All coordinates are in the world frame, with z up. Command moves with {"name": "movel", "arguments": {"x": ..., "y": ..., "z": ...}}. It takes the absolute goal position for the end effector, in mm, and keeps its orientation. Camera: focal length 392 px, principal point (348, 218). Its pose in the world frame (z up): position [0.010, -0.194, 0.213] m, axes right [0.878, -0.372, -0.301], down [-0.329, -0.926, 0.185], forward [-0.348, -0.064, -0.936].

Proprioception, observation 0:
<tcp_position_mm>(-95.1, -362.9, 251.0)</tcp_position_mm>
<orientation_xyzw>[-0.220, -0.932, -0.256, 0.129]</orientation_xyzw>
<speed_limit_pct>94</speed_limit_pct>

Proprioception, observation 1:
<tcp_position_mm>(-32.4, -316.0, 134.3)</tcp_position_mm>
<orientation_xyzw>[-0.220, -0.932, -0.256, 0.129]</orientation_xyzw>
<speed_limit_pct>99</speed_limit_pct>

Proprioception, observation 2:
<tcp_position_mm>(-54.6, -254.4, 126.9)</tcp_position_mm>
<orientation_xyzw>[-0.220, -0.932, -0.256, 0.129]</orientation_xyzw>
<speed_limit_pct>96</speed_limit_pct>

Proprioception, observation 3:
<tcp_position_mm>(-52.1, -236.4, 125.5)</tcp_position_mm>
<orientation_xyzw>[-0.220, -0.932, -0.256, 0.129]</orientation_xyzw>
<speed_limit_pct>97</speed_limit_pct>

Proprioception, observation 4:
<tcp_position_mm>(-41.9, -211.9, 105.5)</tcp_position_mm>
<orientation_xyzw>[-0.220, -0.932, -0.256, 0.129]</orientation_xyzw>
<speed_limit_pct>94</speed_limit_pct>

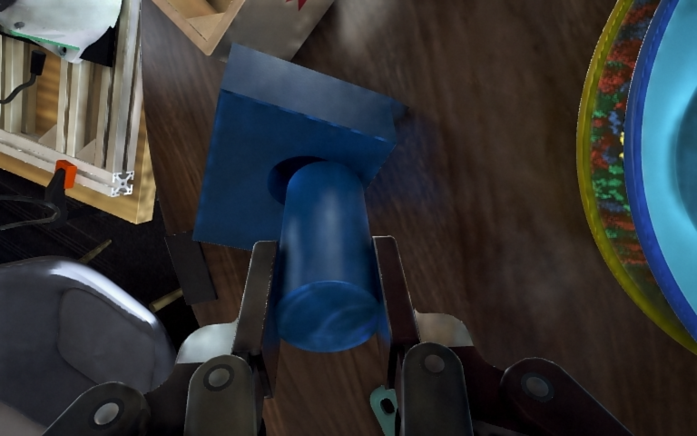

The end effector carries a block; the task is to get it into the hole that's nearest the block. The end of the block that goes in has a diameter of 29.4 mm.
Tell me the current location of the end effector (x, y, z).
(-41.9, -211.9, 105.5)

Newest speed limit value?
94%

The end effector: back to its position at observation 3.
{"name": "movel", "arguments": {"x": -52.1, "y": -236.4, "z": 125.5}}

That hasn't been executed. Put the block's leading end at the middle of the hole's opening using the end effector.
{"name": "movel", "arguments": {"x": -47.6, "y": -206.2, "z": 105.3}}
